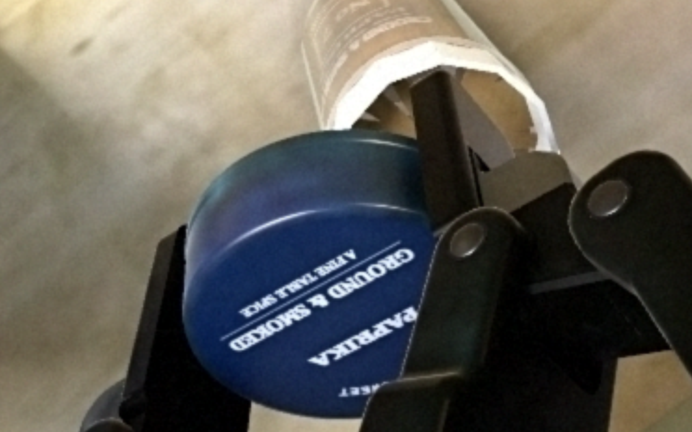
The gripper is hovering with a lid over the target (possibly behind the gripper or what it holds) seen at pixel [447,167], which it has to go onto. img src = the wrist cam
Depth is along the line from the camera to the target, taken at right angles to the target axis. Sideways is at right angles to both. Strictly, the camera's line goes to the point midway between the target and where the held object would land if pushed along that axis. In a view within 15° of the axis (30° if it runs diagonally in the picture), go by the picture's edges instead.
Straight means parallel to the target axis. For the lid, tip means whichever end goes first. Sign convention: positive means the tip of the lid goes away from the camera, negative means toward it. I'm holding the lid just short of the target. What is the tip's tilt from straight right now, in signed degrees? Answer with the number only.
-21
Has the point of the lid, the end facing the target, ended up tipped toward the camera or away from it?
Toward the camera
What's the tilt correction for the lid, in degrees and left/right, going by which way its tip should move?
11° left
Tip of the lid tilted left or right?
Right
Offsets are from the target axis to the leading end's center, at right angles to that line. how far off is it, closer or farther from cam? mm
closer, 10.2 mm
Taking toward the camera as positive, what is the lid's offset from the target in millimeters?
10.2 mm
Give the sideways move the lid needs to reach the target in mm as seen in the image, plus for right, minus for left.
+22.6 mm
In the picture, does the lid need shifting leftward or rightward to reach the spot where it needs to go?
It needs shifting rightward.
